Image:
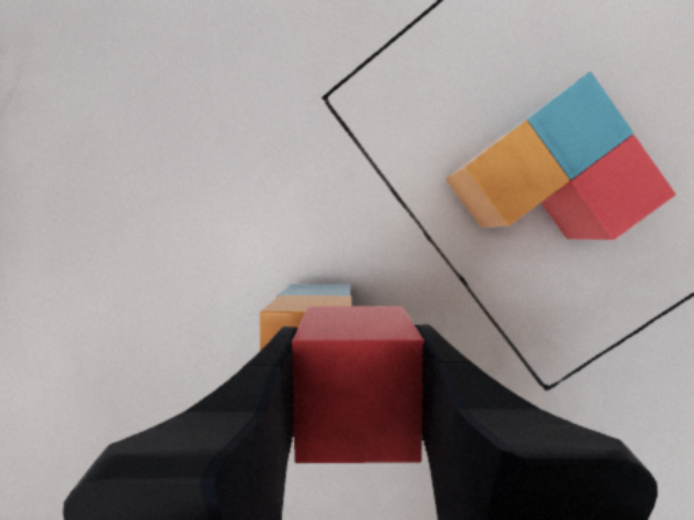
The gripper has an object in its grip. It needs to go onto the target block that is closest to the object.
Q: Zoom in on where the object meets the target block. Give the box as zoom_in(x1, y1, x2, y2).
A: zoom_in(270, 170, 620, 520)
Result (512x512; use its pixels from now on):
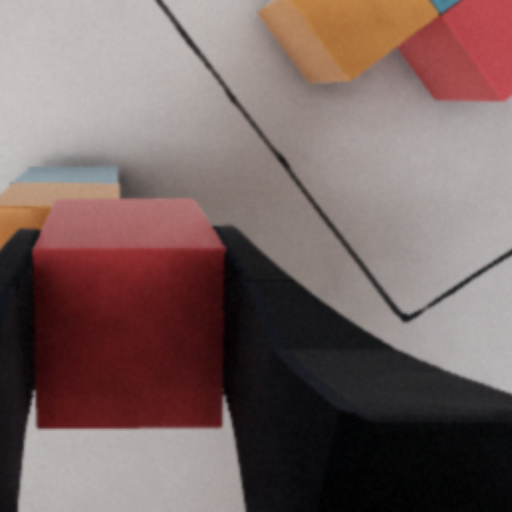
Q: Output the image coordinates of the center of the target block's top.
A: (51, 272)
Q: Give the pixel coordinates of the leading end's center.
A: (125, 265)
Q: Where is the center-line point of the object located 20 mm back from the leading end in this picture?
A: (127, 297)
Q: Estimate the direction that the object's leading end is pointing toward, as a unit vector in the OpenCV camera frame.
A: [0.00, -0.12, 0.99]
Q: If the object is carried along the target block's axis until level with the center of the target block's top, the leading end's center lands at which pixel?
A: (125, 261)
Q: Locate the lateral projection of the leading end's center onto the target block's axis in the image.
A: (49, 277)
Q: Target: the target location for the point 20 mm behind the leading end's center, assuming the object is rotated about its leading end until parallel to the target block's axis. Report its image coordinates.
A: (125, 294)
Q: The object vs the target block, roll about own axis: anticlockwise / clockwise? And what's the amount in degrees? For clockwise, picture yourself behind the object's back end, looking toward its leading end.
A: 0.7° anticlockwise
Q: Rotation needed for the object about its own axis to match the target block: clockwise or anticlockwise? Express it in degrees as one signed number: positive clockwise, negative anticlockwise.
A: 0.7
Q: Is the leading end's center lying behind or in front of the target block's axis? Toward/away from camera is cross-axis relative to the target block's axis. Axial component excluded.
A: In front
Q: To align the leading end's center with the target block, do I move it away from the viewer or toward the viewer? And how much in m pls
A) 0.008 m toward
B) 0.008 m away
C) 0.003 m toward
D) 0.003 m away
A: B
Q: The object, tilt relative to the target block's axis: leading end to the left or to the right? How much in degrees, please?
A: 1.5° left
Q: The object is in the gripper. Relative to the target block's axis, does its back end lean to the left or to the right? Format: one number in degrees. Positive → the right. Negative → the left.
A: 1.5
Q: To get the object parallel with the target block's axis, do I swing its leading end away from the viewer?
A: Yes
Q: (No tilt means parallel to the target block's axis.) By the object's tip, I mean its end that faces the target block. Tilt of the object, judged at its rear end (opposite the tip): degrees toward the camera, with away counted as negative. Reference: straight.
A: -2.5°
